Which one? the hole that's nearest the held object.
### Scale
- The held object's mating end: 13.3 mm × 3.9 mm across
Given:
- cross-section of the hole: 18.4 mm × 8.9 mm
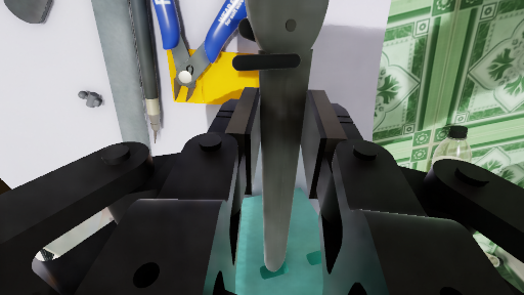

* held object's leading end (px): [274, 269]
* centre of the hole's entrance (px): [274, 269]
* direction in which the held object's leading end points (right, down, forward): [0.00, 0.88, 0.48]
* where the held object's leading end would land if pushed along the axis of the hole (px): [273, 281]
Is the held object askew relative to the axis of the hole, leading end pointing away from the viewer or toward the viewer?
toward
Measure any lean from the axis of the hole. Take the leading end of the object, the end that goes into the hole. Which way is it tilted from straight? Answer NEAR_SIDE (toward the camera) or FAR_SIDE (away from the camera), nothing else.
NEAR_SIDE
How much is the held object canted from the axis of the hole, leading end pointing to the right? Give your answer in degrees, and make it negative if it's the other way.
0
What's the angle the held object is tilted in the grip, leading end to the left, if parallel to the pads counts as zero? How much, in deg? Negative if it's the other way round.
-1
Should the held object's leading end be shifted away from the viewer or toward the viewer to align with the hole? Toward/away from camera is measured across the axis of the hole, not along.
away
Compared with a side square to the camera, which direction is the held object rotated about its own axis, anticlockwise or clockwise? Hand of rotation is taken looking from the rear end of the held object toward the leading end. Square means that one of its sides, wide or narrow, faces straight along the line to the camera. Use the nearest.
anticlockwise
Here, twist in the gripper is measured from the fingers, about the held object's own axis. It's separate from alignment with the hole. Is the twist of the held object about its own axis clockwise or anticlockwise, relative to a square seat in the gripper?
anticlockwise
